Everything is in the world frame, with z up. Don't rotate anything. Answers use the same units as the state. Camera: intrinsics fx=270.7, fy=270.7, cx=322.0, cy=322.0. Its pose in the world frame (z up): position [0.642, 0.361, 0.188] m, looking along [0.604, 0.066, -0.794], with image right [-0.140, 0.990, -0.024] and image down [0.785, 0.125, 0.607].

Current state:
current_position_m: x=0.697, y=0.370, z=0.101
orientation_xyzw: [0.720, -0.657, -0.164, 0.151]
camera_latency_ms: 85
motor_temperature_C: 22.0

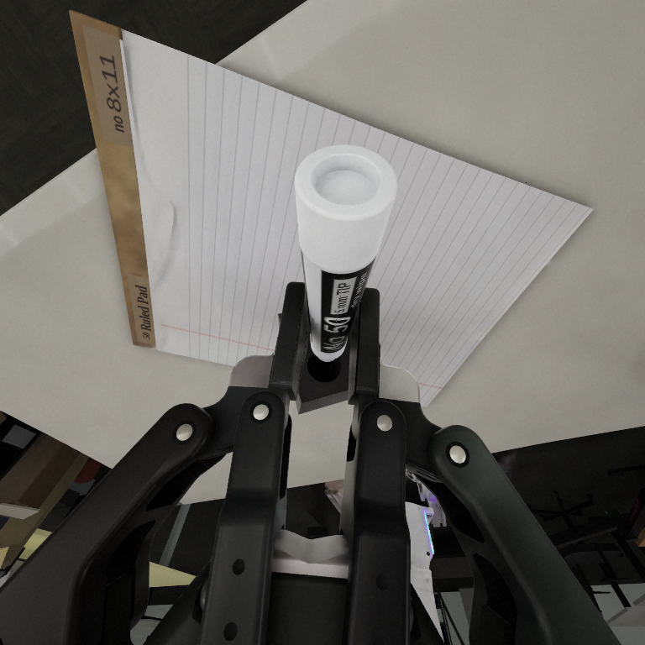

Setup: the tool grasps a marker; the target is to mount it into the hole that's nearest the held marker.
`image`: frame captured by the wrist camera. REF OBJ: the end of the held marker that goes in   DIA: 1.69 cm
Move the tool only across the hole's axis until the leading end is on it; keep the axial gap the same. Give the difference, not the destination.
x=0.002, y=0.000, z=0.004
